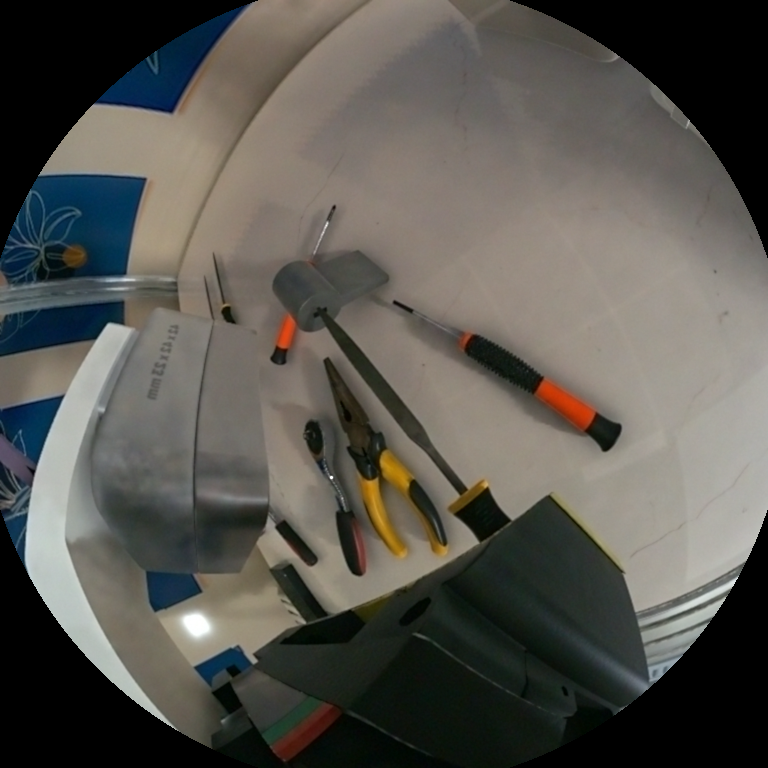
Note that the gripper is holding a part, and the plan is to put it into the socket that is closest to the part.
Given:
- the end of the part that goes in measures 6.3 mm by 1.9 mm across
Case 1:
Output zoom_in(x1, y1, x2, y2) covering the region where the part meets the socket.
zoom_in(260, 270, 360, 370)
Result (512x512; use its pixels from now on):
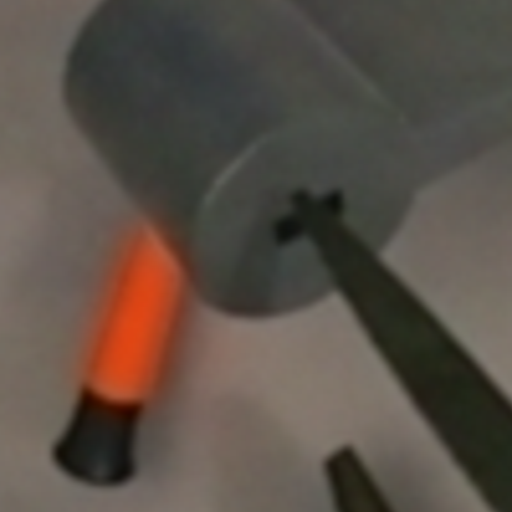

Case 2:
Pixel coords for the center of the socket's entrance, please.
[309, 217]

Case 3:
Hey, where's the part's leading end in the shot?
[296, 193]

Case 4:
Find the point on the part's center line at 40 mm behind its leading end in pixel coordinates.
[488, 439]

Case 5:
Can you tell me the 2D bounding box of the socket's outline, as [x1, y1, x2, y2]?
[271, 185, 345, 250]

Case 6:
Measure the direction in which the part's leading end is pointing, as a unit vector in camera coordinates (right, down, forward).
[-0.56, -0.71, 0.43]

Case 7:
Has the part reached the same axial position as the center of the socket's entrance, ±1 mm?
no

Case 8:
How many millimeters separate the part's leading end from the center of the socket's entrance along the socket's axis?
4.0 mm

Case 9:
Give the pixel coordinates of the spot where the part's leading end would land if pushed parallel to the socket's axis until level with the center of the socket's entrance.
[277, 172]

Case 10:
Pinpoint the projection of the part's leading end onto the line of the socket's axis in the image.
[327, 239]

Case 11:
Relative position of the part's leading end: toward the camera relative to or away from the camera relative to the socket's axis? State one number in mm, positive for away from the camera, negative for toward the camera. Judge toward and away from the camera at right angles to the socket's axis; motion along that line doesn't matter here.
-9.8

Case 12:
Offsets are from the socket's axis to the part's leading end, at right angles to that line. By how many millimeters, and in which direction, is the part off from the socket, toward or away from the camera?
9.8 mm toward the camera

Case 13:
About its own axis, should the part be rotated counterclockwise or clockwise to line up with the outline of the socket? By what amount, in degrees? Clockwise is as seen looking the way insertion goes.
Unclear from this view: somewhere between 23 degrees clockwise and 12 degrees counterclockwise. A closer look or another angle would help.

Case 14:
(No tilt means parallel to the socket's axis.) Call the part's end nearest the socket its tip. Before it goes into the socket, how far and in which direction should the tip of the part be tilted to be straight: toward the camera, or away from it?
7° toward the camera

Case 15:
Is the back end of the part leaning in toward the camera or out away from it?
toward
